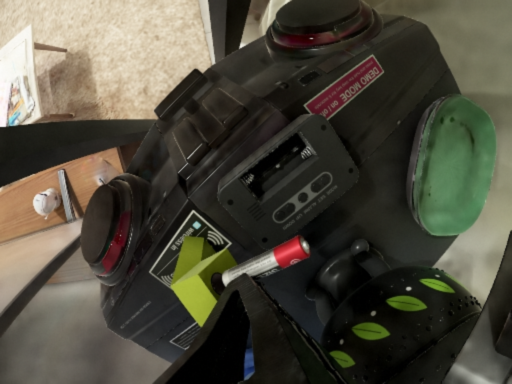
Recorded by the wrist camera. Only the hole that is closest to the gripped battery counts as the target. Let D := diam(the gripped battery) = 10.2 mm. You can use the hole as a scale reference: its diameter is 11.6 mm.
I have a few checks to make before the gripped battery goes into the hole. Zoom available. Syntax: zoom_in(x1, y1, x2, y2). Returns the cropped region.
zoom_in(190, 230, 300, 340)
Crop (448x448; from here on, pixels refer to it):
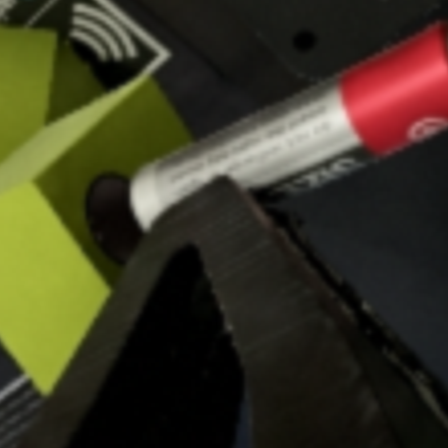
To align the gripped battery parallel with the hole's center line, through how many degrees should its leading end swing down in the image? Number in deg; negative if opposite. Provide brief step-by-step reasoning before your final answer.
Leading end at (157, 205)
30 mm back along its center line: (362, 114)
If it were straight, that would be at (359, 117)
The difference has a component of 1.5 px up in the image
At about 9.19 px/mm, that's 1.5 / 9.19 = 0.2 mm
Its rear end leans asin(0.2 / 30) = 0° that way
=> 0
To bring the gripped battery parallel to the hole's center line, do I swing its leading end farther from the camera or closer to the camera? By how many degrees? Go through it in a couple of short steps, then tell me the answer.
If it were straight, the gripped battery would be seen about 51° from end-on
It's seen about 53° from end-on
Its rear end leans 53 - 51 = 2° farther from the camera, so its leading end points closer to the camera
=> Farther, 2 deg
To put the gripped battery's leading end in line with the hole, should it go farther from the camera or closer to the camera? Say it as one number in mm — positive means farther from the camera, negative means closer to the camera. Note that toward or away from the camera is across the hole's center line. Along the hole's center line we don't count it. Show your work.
Leading end at (157, 205), hole at (122, 219)
Gap along the axis ≈ 8.7 mm
Pushed straight in, it lands at (108, 225)
Its miss has a component of 15.2 px closer to the camera
Scale that way ≈ 5.11 px/mm
Offset = 15.2 / 5.11 = 3.0 mm
=> 3.0
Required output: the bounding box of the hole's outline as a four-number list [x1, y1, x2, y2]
[89, 178, 154, 262]
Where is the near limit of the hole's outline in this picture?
(94, 231)
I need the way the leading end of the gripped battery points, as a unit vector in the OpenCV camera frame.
[-0.79, 0.50, 0.36]
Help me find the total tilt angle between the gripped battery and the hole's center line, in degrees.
2 deg
